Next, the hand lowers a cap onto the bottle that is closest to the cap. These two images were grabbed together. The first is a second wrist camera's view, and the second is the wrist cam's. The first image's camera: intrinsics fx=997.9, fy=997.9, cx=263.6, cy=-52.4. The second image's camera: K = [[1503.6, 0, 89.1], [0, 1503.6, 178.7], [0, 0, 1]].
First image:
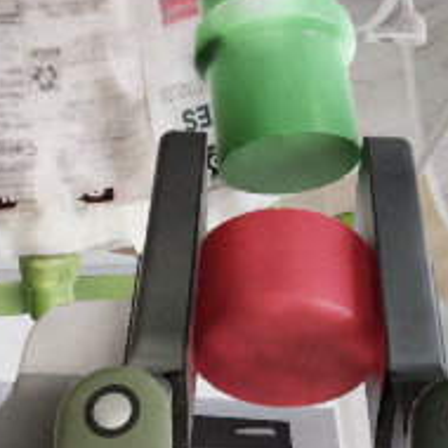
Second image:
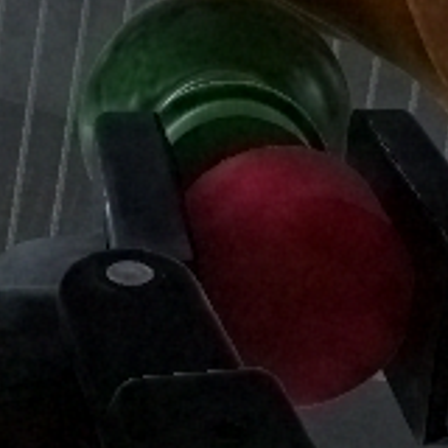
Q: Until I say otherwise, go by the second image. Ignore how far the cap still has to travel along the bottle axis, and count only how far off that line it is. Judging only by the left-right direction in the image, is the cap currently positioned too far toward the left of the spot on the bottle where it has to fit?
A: No
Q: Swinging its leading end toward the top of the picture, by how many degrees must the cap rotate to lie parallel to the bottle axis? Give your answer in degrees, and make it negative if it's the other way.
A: -17
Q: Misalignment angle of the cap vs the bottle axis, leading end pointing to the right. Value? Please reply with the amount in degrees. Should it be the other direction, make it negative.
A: -9
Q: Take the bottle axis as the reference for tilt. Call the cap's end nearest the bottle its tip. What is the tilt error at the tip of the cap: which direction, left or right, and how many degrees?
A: Left, 9°
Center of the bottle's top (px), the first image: (290, 165)
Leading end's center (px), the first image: (283, 265)
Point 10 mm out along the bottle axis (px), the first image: (299, 231)
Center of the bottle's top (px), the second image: (237, 206)
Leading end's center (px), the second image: (271, 247)
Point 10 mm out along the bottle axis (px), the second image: (241, 220)
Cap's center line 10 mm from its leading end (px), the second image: (292, 293)
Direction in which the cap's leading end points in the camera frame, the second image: [-0.10, -0.42, 0.90]
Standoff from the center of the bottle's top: 15 mm
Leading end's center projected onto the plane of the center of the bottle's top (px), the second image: (263, 223)
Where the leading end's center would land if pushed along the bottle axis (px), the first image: (270, 161)
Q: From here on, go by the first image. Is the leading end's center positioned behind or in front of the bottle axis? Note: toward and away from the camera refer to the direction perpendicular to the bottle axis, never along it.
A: In front
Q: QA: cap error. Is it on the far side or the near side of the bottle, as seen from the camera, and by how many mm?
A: Near side, 2 mm
